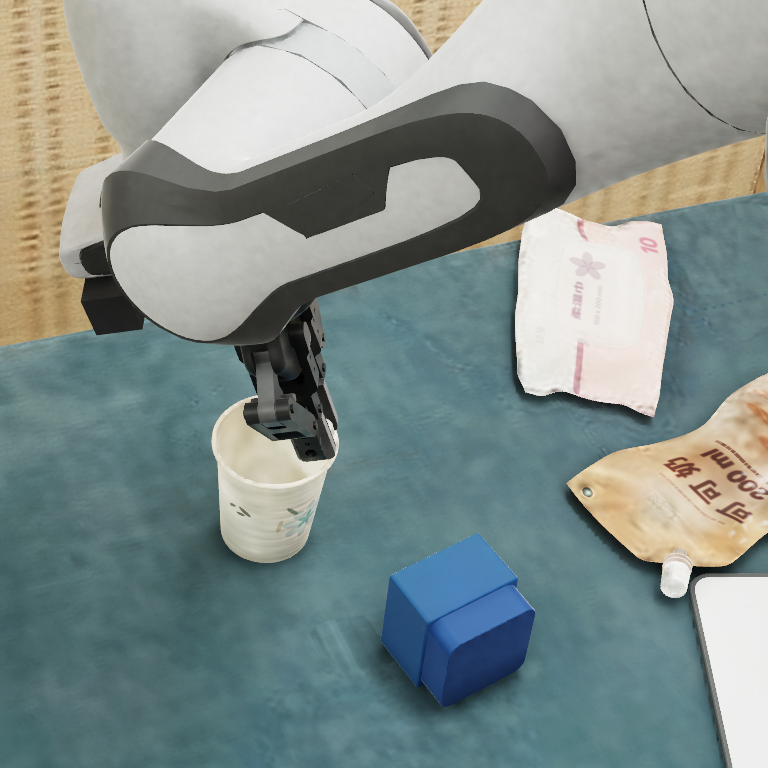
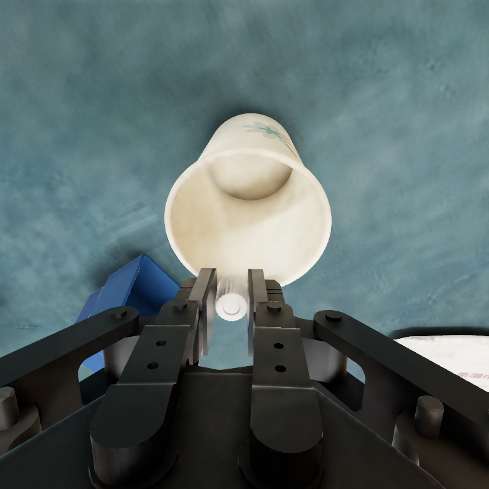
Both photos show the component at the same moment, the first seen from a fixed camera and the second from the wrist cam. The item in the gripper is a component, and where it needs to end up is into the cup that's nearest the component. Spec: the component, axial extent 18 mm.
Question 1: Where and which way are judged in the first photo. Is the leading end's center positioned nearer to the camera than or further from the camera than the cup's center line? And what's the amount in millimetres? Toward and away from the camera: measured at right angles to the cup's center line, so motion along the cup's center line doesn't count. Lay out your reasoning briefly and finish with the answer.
The first photo: leading end at (325, 447), cup at (275, 440)
The second photo: leading end at (232, 288), cup at (247, 230)
Let g be the gap along the axis, d the offset away from the first photo's camera, and s the offset to the right in the first photo
s ≈ 29.4 mm
In the first photo it looks -2.2 mm out along the axis: 0.66 g + 0.75 d - 0.01 s = -2.2
In the second photo it looks -7.0 mm across the axis (right is positive): 1.0 d - 0.01 s = -7.0
Solving: g = 4.7 mm, d = -6.7 mm
=> Nearer, 6.7 mm
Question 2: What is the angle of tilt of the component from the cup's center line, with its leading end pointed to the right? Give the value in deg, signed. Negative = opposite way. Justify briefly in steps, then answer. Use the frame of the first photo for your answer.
Leading end at (325, 447)
10 mm back along its center line: (322, 436)
If it were straight, that would be at (327, 436)
The difference has a component of 4.2 px to the left
At about 1.75 px/mm, that's 4.2 / 1.75 = 2.4 mm
Its rear end leans asin(2.4 / 10) = 14° that way, so its leading end points to the right
=> 14
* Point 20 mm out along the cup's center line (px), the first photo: (276, 417)
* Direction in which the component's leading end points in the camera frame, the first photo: [0.16, 0.69, 0.71]
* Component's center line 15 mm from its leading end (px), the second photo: (231, 304)
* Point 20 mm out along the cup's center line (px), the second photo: (247, 256)
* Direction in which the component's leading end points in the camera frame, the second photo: [0.00, -0.34, 0.94]
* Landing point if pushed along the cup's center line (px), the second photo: (233, 281)
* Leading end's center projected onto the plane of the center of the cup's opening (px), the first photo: (325, 453)
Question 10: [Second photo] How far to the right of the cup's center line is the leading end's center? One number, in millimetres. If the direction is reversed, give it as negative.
-5.9
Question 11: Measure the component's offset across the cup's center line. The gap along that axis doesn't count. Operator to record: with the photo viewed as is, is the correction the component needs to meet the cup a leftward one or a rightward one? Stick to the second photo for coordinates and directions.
Rightward
